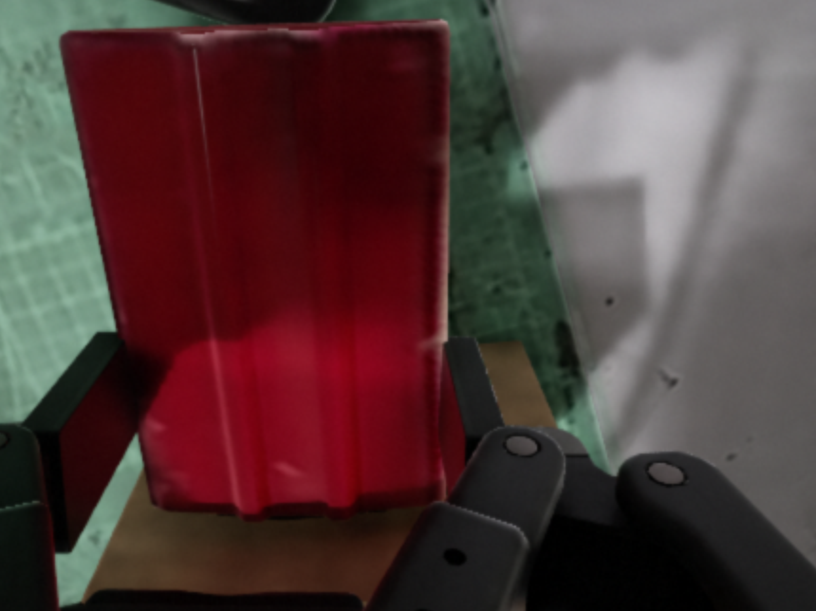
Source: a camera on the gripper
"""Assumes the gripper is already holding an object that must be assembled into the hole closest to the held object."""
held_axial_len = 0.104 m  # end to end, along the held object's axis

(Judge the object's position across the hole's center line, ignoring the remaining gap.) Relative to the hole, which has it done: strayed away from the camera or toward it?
toward
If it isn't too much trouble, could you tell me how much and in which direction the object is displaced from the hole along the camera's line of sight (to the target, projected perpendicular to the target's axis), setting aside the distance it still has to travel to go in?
6 mm toward the camera
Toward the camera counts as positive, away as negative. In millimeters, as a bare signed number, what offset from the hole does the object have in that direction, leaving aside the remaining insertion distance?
6
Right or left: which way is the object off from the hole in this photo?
It's off to the left.
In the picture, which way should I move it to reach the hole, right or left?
right
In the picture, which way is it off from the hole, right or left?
left
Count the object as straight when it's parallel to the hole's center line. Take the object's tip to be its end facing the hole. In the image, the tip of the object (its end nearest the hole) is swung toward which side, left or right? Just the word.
left
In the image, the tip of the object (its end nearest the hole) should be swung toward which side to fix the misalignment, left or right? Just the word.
right
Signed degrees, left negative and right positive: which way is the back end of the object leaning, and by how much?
+2°
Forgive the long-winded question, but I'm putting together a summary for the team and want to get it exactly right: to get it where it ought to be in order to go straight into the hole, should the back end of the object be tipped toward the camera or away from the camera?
Away
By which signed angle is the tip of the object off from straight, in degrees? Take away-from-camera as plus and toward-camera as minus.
+12°
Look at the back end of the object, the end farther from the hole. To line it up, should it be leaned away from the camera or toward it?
Away
